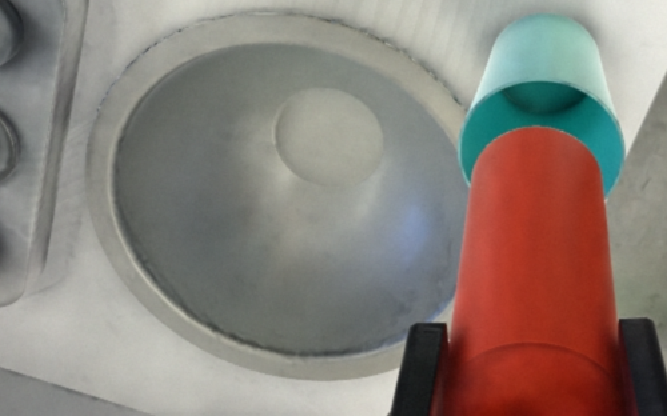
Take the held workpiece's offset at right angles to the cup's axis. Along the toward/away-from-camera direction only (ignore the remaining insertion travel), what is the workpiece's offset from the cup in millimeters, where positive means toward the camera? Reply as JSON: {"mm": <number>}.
{"mm": 7.2}
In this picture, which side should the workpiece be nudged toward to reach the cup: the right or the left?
It should be nudged toward the right.
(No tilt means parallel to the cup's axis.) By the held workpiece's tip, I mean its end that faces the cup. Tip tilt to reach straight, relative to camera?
2° away from the camera.
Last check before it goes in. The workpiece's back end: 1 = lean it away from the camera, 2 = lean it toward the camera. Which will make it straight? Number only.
2
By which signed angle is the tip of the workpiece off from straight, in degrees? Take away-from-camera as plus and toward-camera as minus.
-2°
